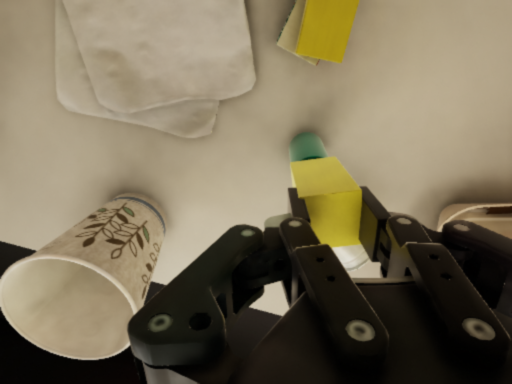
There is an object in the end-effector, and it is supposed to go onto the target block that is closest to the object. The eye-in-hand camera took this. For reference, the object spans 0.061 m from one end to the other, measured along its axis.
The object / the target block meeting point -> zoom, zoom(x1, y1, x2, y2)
zoom(230, 130, 360, 260)
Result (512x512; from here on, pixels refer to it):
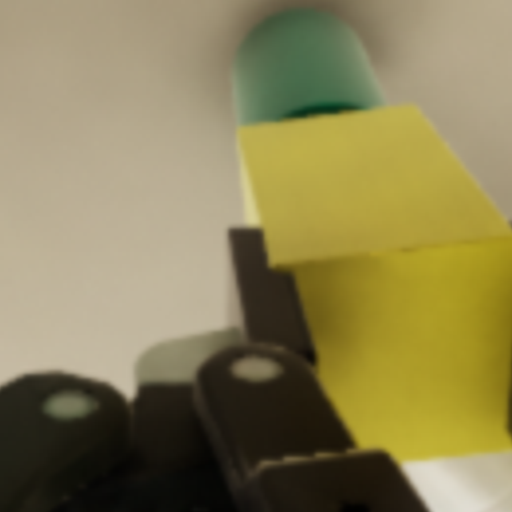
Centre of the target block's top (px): [328, 184]
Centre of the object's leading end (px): [332, 198]
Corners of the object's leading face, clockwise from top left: [235, 126], [415, 102], [425, 268], [253, 289]
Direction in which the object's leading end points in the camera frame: [0.03, -0.36, 0.93]
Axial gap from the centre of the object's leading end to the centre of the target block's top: 2.6 mm
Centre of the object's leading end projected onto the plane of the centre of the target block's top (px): [330, 192]
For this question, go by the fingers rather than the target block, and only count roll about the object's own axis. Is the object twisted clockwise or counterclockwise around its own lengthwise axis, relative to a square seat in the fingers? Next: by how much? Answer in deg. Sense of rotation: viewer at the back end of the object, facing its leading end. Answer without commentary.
7° counterclockwise
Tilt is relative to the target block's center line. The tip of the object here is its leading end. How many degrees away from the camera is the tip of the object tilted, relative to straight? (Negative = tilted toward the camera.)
4°
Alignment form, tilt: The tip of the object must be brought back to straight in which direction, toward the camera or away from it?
The tip must be brought back 4° toward the camera.
